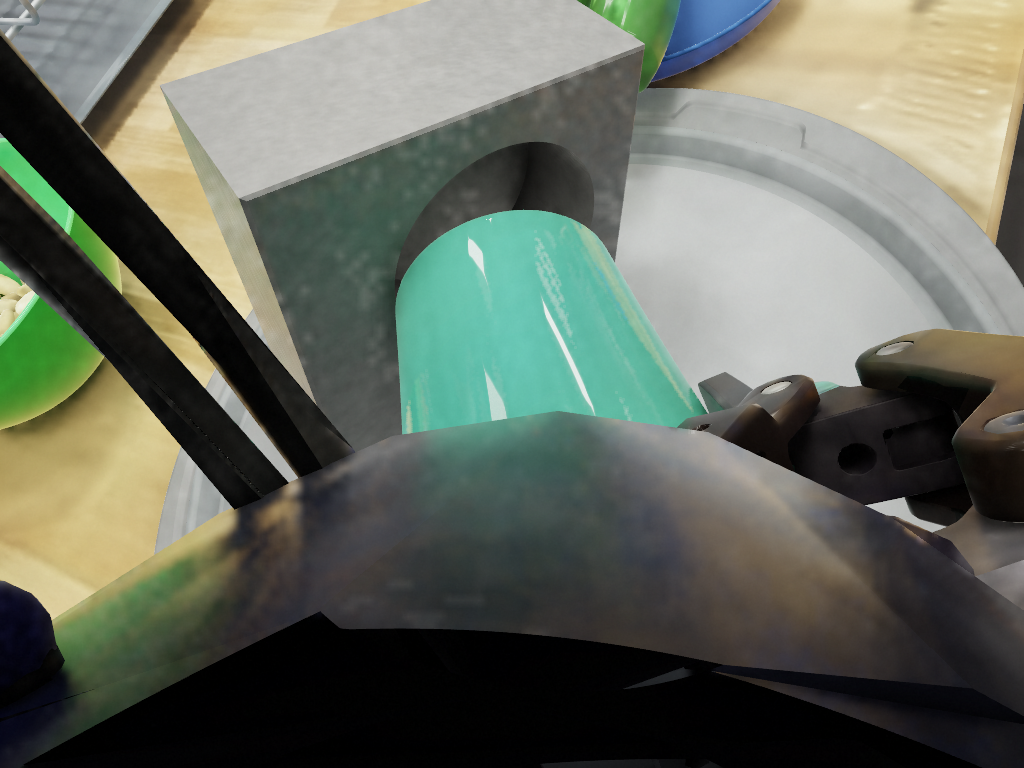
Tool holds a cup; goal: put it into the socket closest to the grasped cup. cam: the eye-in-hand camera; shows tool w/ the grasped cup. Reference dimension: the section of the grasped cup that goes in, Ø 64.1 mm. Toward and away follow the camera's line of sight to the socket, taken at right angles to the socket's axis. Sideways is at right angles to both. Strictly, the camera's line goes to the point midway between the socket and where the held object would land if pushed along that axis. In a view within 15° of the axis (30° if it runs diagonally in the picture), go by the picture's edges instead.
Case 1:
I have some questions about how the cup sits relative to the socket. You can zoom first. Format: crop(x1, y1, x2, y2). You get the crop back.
crop(210, 20, 730, 540)
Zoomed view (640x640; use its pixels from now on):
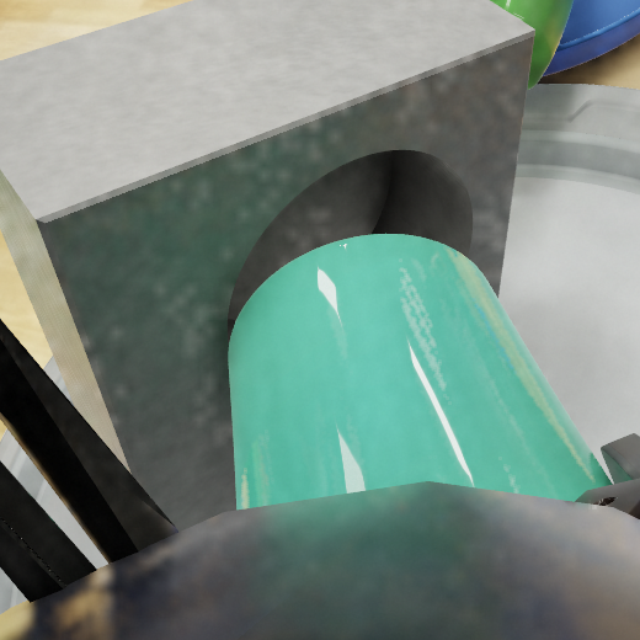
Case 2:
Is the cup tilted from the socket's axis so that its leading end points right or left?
Right
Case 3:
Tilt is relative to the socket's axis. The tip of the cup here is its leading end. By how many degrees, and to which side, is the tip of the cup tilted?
20° to the right
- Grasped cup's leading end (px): (360, 327)
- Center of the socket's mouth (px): (357, 285)
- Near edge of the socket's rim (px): (284, 207)
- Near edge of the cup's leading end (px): (295, 252)
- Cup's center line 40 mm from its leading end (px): (405, 477)
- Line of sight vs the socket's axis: 51°
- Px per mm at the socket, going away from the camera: 2.8
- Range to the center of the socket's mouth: 20.6 cm
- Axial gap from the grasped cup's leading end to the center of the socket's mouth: 10.7 mm
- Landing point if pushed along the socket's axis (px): (334, 299)
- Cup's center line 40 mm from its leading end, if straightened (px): (473, 447)
